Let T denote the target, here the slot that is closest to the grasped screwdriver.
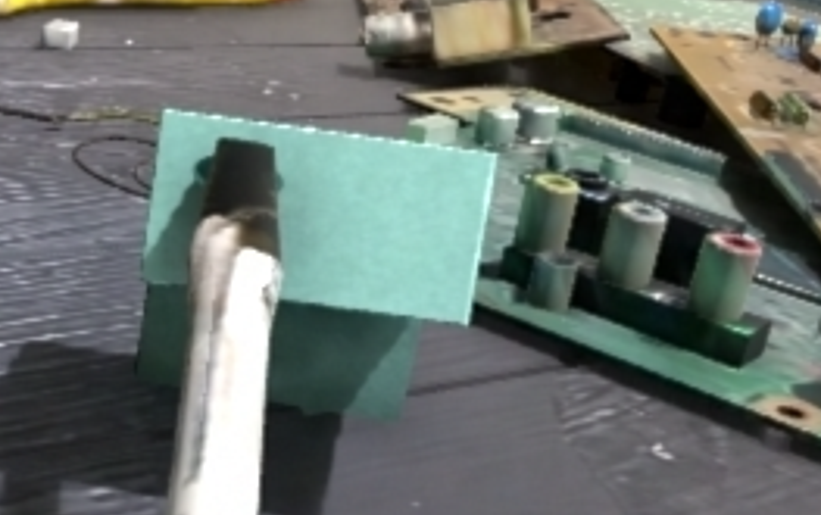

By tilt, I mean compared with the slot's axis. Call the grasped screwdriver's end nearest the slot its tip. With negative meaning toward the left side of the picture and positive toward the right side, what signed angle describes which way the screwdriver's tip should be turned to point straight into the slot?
-3°

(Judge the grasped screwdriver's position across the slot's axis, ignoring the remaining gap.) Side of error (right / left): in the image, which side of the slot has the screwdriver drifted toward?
Right

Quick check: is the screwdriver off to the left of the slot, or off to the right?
It's off to the right.

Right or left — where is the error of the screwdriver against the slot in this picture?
Right

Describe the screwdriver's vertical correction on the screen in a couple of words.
Move it down

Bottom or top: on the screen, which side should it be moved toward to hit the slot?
bottom

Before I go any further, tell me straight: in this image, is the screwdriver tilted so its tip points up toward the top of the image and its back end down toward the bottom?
Yes

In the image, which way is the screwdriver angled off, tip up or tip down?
Tip up
